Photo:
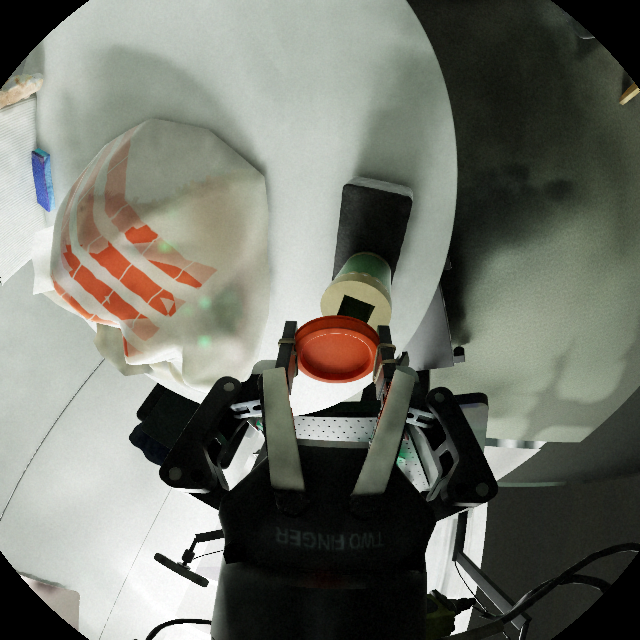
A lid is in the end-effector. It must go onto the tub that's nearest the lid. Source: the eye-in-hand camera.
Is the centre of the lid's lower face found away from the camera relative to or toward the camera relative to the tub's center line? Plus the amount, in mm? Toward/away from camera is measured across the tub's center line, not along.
6 mm away
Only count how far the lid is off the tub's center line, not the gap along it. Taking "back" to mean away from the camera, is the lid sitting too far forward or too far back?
too far back
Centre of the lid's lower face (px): (336, 349)
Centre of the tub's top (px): (354, 312)
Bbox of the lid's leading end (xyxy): [291, 314, 381, 375]
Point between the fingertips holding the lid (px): (337, 331)
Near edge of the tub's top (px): (364, 283)
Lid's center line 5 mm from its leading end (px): (336, 355)
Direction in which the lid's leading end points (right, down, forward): [0.06, -0.67, 0.74]
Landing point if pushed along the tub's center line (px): (347, 316)
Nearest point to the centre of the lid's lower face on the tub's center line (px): (344, 344)
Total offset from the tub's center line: 7 mm
